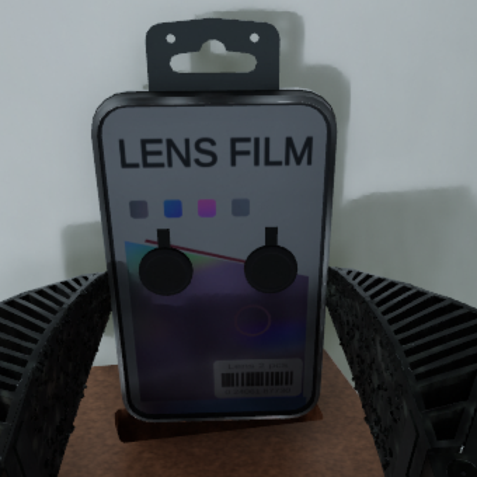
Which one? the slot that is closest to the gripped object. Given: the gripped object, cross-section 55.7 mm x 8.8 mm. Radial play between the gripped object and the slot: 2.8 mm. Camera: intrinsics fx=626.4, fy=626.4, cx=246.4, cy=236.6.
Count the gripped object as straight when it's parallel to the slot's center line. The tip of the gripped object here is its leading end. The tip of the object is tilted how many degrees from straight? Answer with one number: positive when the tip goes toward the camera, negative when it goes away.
-5°
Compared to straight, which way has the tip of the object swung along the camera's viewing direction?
Away from the camera
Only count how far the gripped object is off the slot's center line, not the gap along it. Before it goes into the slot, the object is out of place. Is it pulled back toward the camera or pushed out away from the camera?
Pulled back
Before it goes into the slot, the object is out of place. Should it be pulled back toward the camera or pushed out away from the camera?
Pushed out
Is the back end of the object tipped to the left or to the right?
left
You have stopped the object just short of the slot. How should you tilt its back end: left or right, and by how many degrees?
Right, 6°
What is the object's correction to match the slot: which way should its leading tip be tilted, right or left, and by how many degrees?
Left, 6 degrees
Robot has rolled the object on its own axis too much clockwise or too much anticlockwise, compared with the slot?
clockwise
